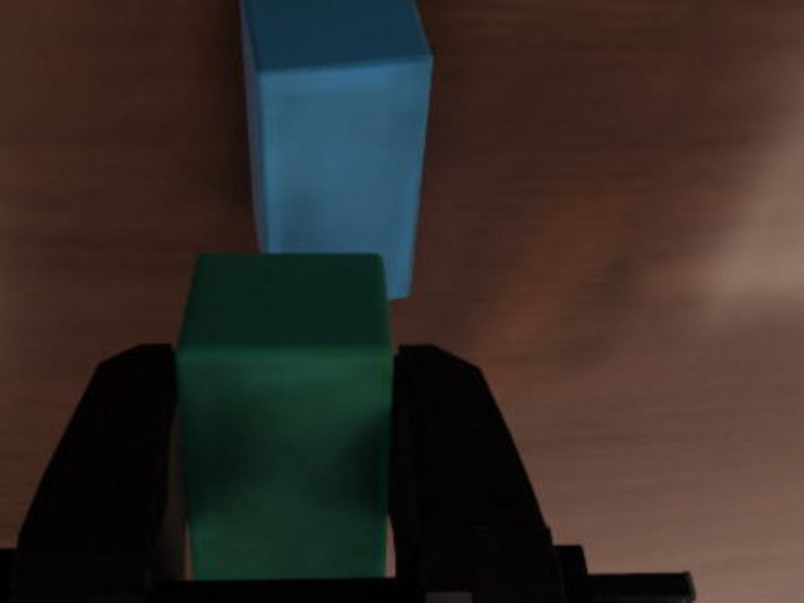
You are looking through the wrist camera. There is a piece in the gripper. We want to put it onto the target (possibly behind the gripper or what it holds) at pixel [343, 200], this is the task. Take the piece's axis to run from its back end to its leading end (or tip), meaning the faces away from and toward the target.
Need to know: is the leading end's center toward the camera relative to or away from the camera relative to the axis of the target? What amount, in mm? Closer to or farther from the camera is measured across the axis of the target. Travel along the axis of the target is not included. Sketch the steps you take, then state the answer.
Leading end at [292, 412], target at [343, 200]
Gap along the axis ≈ 34.8 mm
Pushed straight on, it lands at [266, 258]
Its miss has a component of 41.7 px away from the camera
Scale that way ≈ 3.75 px/mm
Offset = 41.7 / 3.75 = 11.1 mm
=> away, 11.1 mm
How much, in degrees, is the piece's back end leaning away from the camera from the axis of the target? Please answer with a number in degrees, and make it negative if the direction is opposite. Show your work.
If it were straight, the piece would be seen about 56° from end-on
It's seen about 35° from end-on
Its back end leans 56 - 35 = 21° toward the camera, so its leading end points away from the camera
=> -21
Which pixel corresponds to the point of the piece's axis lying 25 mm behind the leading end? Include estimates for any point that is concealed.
[288, 510]
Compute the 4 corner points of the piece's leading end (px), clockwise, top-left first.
[194, 249], [384, 249], [375, 550], [214, 551]
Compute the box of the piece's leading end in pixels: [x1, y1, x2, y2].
[194, 249, 384, 551]
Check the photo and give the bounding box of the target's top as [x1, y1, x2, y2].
[254, 55, 437, 316]
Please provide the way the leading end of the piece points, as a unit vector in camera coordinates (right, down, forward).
[-0.01, -0.51, 0.86]
